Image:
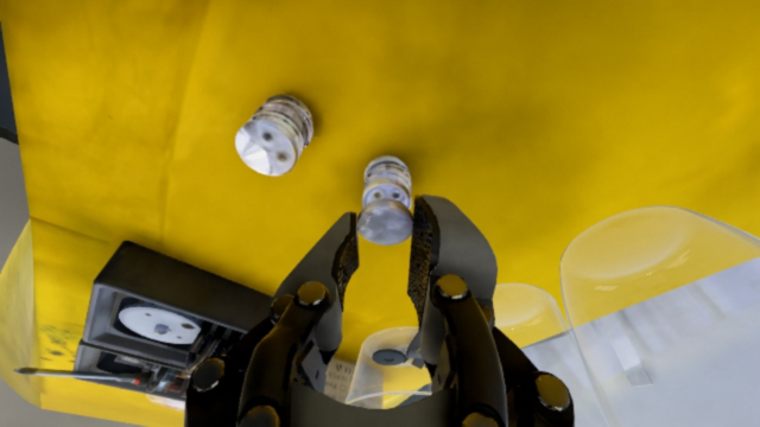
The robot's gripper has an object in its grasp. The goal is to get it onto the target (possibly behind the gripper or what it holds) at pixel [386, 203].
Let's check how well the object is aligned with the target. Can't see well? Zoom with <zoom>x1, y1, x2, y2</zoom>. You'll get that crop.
<zoom>350, 140, 480, 270</zoom>
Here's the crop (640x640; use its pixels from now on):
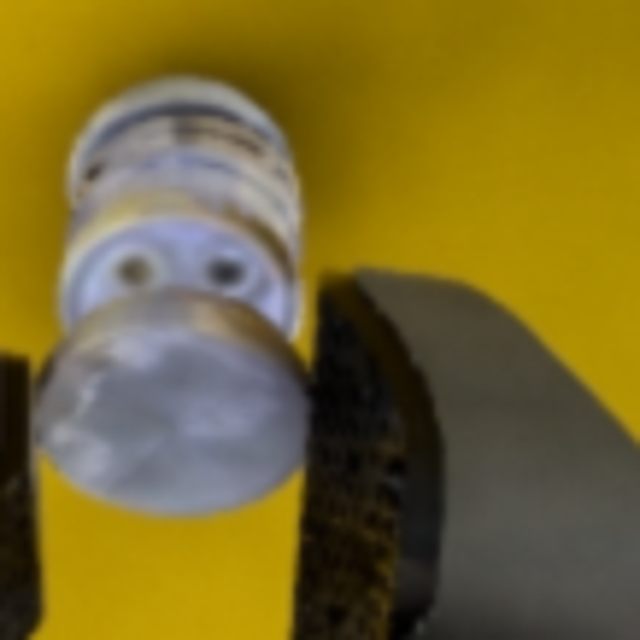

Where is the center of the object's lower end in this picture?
(177, 379)

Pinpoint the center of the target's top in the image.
(179, 312)

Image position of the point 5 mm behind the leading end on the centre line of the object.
(175, 417)

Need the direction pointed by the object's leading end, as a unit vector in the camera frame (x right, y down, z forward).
[0.05, -0.69, 0.72]

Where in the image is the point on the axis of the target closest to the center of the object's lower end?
(177, 423)

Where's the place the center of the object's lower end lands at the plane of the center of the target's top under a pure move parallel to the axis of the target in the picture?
(179, 268)

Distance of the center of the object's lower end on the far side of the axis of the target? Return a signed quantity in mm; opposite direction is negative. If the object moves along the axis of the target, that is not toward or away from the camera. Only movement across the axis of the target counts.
-5.8

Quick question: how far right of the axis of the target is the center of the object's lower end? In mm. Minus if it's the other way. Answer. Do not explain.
-0.1

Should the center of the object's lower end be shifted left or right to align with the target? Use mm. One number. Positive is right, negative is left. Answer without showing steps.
0.1
